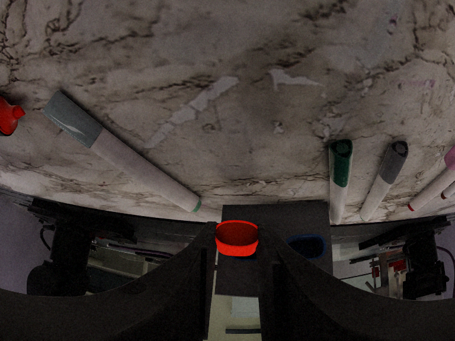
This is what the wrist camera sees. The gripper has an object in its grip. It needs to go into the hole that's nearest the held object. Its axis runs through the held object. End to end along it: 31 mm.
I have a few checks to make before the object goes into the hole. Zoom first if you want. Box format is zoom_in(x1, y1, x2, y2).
zoom_in(190, 200, 290, 300)
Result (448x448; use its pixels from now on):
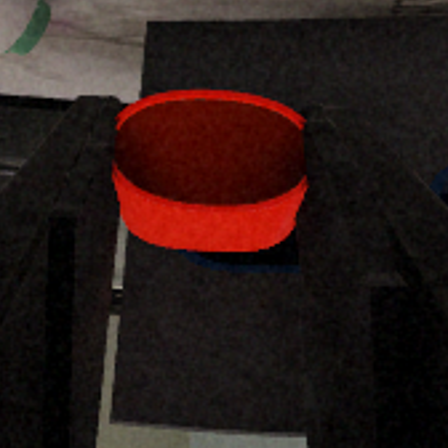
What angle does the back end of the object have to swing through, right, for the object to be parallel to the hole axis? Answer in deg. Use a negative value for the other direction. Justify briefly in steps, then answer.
Leading end at (209, 197)
30 mm back along its center line: (211, 151)
If it were straight, that would be at (167, 152)
The difference has a component of 44.0 px right
At about 8.32 px/mm, that's 44.0 / 8.32 = 5.3 mm
Its back end leans asin(5.3 / 30) = 10° that way, so its leading end points left
Answer: -10
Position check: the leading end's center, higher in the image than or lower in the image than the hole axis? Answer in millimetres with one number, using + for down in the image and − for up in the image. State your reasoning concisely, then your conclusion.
Leading end at (209, 197), hole at (262, 215)
Gap along the axis ≈ 16.5 mm
Pushed straight in, it lands at (225, 214)
Its miss has a component of 2.3 px up in the image
Scale that way ≈ 5.8 px/mm
Offset = 2.3 / 5.8 = 0.4 mm
Answer: -0.4
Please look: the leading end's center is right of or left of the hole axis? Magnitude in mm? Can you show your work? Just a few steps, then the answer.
Leading end at (209, 197), hole at (262, 215)
Gap along the axis ≈ 16.5 mm
Pushed straight in, it lands at (225, 214)
Its miss has a component of 37.1 px left
Scale that way ≈ 6.01 px/mm
Offset = 37.1 / 6.01 = 6.2 mm
Answer: 6.2 mm left
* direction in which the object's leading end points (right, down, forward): [0.03, 0.52, 0.85]
